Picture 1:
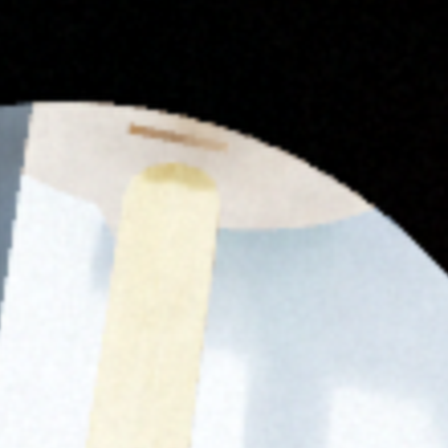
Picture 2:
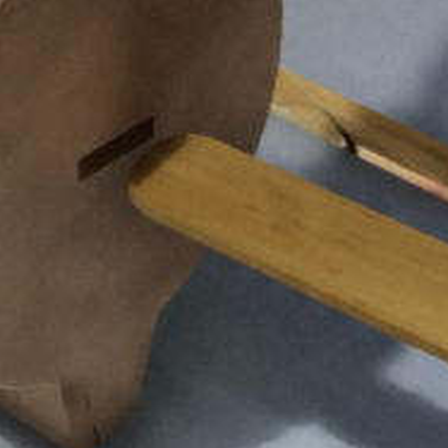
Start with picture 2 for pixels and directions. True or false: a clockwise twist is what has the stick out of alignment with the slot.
False
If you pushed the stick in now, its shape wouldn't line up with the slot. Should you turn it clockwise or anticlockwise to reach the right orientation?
Turn it clockwise.
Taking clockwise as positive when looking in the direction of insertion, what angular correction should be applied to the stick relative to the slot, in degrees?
14.9°
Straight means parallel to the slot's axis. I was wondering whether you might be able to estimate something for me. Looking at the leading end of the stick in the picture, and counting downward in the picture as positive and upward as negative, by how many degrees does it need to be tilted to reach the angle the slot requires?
-2.3°
